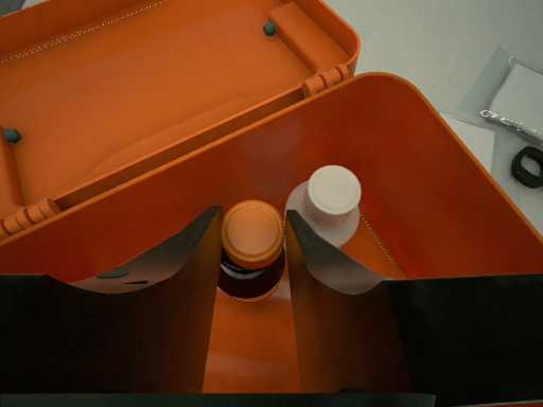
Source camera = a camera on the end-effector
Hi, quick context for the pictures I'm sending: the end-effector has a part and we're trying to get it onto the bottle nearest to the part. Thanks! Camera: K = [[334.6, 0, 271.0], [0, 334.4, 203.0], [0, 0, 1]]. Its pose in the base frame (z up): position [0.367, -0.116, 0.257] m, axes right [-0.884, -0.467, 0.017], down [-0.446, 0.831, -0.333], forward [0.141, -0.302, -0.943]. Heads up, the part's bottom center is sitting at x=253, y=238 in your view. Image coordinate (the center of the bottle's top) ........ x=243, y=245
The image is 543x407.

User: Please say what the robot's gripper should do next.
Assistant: Shift the part 0.5 cm left and 0.3 cm down in the image. Then guide it straight on.
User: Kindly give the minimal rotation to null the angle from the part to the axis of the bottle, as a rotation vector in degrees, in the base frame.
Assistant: [1, 0, 0]
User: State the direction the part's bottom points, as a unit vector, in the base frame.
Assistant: [0.00, -0.02, -1.00]
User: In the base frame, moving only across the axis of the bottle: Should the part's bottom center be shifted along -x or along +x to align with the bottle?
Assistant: +x
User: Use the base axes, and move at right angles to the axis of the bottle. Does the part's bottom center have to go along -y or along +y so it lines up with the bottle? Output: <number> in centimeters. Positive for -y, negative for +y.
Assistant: -0.5
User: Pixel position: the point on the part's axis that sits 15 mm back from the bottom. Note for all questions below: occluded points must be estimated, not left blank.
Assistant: x=252, y=230
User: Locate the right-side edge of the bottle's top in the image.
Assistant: x=268, y=245
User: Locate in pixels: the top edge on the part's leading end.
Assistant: x=254, y=209
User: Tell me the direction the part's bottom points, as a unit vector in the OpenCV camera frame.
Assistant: [-0.01, 0.32, 0.95]
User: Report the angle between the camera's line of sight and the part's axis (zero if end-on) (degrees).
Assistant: 12.7 degrees
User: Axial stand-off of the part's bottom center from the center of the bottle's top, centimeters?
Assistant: Can't tell exactly when looking along the axis: about 0 to 1.3 cm. A side view would settle it.
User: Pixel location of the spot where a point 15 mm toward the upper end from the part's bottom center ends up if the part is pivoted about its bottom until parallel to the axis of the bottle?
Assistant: x=252, y=230
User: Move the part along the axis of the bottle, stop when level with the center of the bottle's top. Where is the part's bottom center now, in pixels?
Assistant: x=253, y=239
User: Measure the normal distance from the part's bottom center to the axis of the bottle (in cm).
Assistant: 0.6 cm
